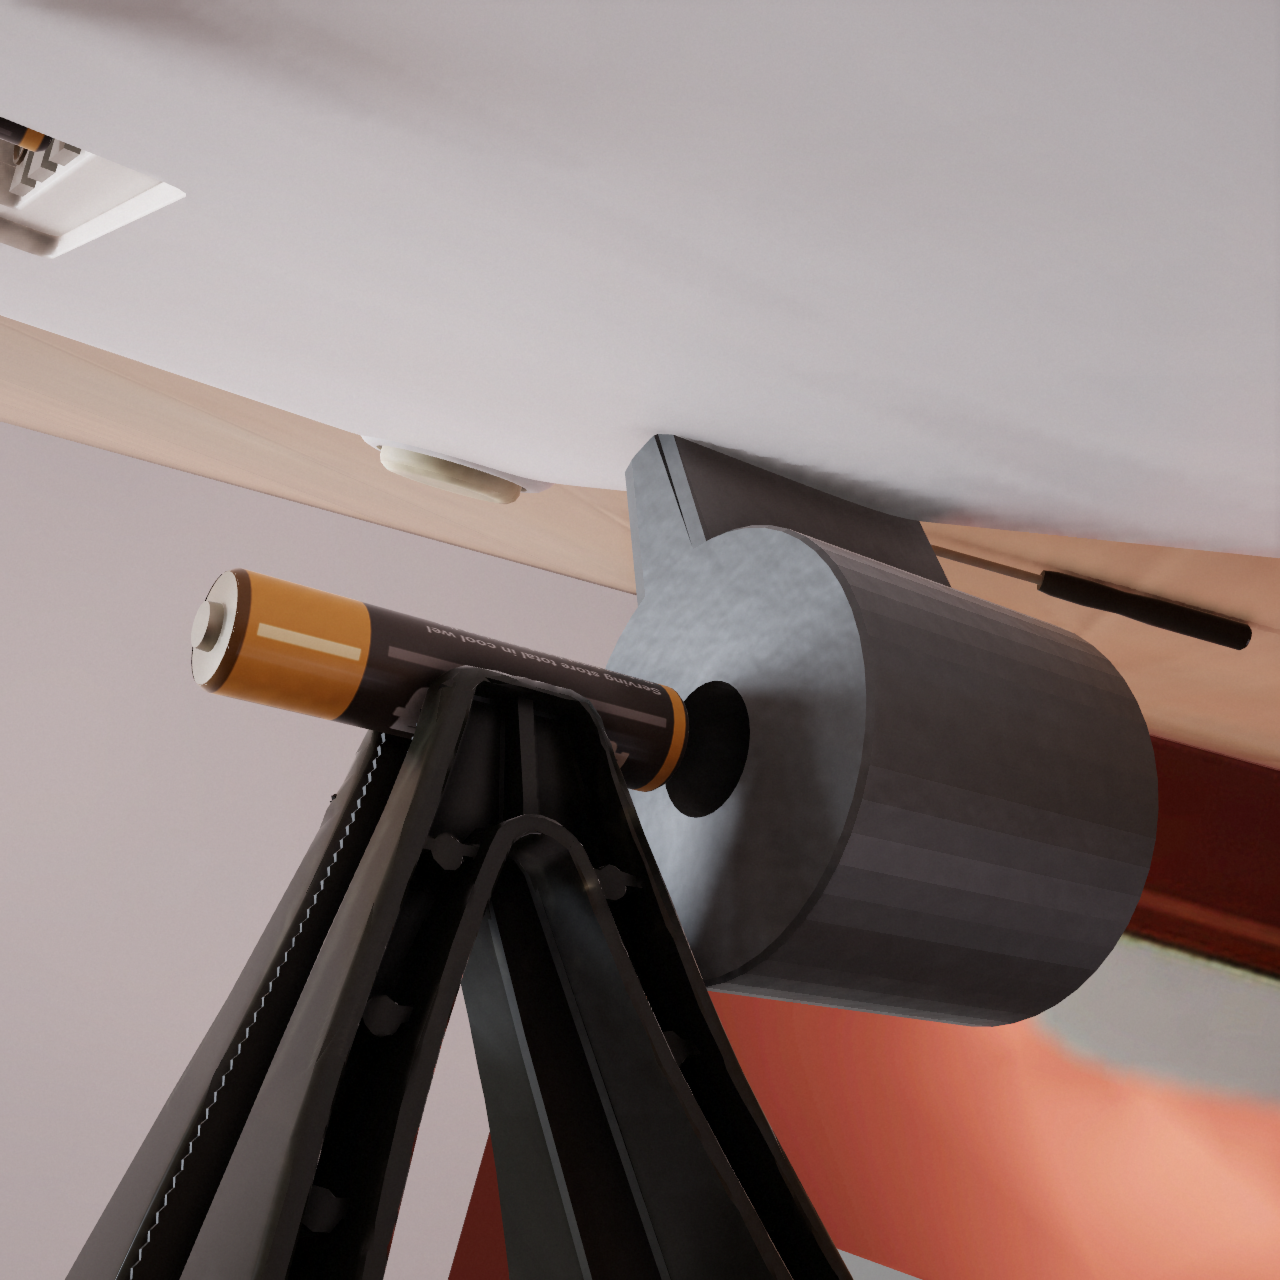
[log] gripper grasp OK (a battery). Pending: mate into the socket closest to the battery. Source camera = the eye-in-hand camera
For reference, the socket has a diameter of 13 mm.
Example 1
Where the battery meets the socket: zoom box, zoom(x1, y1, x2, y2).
zoom(200, 430, 830, 1060)
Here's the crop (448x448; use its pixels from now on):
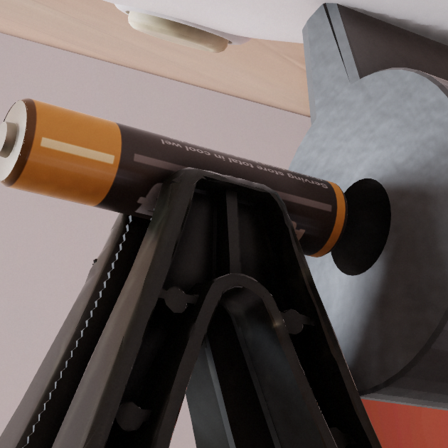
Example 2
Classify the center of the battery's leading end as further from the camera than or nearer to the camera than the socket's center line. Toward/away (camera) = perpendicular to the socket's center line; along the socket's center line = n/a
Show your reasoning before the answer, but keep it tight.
Leading end at (327, 220), socket at (359, 226)
Gap along the axis ≈ 2.9 mm
Pushed straight in, it lands at (345, 225)
Its miss has a component of 14.2 px further from the camera
Scale that way ≈ 4.42 px/mm
Offset = 14.2 / 4.42 = 3.2 mm
Final answer: further
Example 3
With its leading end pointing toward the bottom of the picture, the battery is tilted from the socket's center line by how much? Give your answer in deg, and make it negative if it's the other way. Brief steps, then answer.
Leading end at (327, 220)
30 mm back along its center line: (122, 168)
If it were straight, that would be at (122, 170)
The difference has a component of 1.4 px toward the top of the picture
At about 8.55 px/mm, that's 1.4 / 8.55 = 0.2 mm
Its tail end leans asin(0.2 / 30) = 0° that way
Final answer: 0
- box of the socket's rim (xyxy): [329, 178, 390, 275]
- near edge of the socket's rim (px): (388, 233)
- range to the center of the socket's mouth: 14.1 cm
